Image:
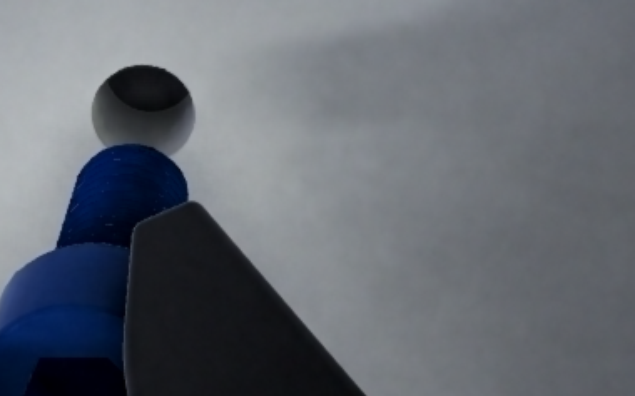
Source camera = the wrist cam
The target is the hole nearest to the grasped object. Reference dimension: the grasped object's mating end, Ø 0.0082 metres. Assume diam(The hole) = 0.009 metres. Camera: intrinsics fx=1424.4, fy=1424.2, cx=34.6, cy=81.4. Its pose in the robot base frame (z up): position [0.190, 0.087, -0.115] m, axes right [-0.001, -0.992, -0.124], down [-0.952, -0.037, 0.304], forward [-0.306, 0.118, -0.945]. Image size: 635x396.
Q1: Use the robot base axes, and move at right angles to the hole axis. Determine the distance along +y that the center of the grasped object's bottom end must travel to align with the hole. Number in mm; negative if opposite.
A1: 0
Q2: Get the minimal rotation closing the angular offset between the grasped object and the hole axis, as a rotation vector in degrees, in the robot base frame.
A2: [2, 3, 0]
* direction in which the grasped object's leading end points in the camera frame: [0.16, -0.36, 0.92]
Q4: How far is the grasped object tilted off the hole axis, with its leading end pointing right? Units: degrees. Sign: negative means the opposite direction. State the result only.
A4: 2
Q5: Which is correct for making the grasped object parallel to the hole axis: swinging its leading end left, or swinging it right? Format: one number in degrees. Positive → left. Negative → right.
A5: 2
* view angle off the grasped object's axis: 26°
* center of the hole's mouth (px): (143, 114)
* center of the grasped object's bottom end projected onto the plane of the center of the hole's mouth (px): (147, 97)
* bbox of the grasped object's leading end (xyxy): [76, 140, 188, 241]
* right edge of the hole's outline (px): (193, 122)
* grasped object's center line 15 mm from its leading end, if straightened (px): (118, 280)
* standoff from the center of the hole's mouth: 22 mm
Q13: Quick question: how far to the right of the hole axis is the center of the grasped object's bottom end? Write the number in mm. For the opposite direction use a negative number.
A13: 0
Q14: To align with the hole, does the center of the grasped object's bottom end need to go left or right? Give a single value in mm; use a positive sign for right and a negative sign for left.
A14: 0
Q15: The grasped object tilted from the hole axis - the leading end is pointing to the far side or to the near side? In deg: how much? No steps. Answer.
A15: 4° to the near side
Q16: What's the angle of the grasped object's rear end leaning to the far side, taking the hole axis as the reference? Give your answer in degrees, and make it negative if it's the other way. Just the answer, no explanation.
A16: 4
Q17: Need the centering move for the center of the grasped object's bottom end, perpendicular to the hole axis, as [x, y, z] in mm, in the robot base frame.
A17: [-1.6, 0.3, 0.0]
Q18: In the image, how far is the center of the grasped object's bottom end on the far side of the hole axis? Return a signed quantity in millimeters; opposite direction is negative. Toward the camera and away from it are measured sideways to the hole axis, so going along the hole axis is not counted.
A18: -2
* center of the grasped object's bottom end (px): (132, 191)
